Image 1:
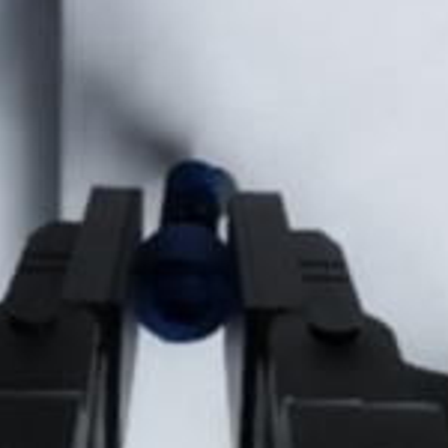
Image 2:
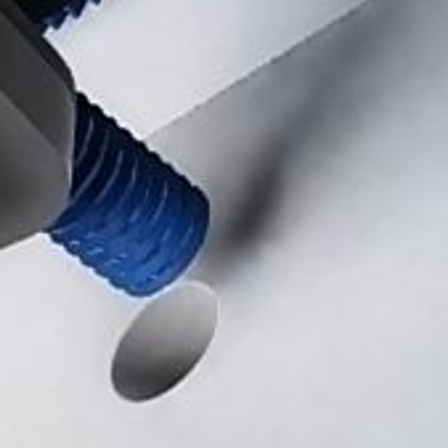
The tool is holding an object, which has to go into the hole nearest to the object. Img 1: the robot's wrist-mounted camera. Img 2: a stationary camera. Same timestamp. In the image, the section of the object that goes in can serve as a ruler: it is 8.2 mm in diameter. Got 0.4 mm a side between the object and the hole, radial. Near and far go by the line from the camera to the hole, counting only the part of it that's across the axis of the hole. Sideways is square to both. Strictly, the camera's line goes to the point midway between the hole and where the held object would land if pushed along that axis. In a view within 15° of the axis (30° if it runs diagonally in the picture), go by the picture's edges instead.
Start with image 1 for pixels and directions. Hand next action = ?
Shift the object 0.2 cm right and 0.4 cm away from the camera. Then slide it straight in.
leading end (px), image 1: (193, 183)
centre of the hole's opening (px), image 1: (208, 193)
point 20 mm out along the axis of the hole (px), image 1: (201, 267)
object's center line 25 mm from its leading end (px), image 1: (182, 286)
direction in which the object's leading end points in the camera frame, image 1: [0.04, -0.34, 0.94]
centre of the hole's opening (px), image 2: (162, 339)
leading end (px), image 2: (163, 243)
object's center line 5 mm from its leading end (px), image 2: (108, 199)
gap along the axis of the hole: 0.5 cm
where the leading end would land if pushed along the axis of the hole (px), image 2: (216, 287)
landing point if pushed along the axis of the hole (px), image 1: (195, 166)
